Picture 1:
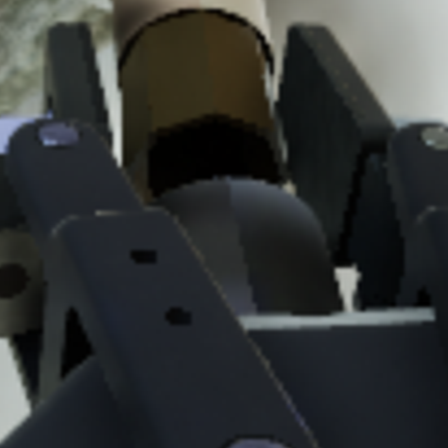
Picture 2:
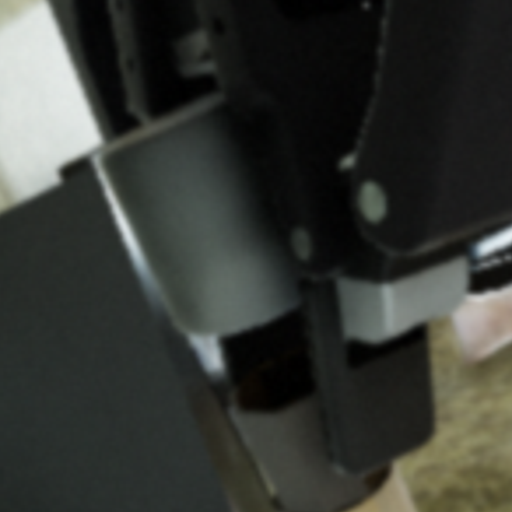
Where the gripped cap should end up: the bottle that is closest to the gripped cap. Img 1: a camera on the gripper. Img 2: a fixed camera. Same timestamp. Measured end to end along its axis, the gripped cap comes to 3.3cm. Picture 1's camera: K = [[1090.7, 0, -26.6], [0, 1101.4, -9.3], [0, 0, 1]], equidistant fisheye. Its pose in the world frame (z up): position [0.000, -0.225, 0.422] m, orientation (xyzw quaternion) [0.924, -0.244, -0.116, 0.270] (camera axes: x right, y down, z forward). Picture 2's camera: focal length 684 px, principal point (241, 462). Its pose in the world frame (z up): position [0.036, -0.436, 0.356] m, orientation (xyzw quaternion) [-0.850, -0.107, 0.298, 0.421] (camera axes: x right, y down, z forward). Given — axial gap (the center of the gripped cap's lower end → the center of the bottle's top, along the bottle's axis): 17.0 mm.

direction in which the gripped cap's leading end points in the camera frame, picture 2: [0.37, 0.78, 0.51]
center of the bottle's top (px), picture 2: (285, 379)
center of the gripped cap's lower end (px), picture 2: (254, 297)
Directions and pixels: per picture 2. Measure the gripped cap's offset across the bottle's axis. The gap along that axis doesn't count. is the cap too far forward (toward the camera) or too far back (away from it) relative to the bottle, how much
too far back, 1.3 mm
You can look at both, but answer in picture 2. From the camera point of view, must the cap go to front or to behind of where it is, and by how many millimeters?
To front, 1.3 mm
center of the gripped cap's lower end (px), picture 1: (213, 255)
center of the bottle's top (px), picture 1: (208, 178)
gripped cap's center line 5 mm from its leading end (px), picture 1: (218, 282)
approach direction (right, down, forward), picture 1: [0.08, -0.56, 0.83]
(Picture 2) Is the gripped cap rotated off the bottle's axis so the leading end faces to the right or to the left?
left
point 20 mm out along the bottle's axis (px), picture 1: (218, 278)
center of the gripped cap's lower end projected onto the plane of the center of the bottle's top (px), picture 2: (289, 374)
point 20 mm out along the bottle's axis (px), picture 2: (243, 287)
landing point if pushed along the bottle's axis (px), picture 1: (204, 171)
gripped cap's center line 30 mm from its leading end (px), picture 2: (188, 132)
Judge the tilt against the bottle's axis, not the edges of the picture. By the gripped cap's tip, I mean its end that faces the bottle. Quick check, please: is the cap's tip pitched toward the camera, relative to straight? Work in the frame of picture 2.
No
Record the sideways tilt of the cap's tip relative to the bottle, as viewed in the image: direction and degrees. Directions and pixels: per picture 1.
Left, 4°
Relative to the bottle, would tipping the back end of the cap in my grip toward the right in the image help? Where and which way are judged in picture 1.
No
